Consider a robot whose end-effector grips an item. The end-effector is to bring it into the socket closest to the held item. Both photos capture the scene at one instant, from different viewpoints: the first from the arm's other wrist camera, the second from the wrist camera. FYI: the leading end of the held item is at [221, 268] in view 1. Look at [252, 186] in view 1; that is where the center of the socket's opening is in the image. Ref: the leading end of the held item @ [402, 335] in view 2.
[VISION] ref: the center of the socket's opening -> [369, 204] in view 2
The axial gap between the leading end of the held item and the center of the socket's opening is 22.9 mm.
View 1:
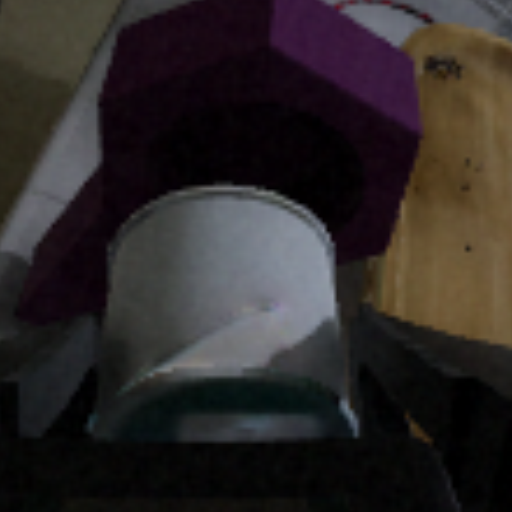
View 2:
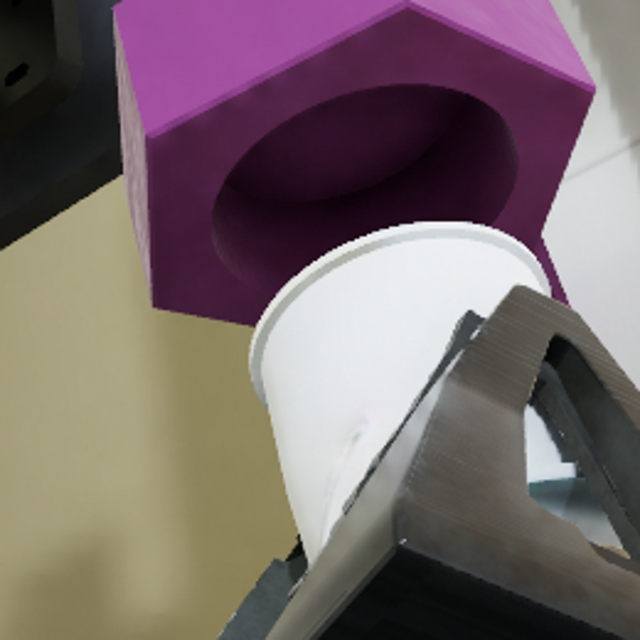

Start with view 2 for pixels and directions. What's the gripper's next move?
Swing the item's back end 8° away from the camera, pivoting on its leading end. Move the item 0.24 cm right and 0.50 cm towards the camera. Then push it straight in.

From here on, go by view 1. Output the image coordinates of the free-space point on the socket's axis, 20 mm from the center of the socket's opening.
[246, 253]

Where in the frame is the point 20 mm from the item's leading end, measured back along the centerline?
[221, 341]

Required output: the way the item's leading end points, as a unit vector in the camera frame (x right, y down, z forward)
[0.04, -0.55, 0.83]

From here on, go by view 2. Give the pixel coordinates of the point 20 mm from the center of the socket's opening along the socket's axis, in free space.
[405, 300]

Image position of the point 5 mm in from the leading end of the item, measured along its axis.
[411, 359]

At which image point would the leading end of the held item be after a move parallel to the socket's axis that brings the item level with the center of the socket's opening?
[362, 226]

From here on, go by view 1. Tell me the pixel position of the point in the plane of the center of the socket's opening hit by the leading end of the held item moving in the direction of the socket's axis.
[230, 190]

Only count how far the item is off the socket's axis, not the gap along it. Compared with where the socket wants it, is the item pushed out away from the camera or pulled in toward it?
Pushed out

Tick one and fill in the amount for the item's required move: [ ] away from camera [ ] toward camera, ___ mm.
Toward camera, 2.2 mm
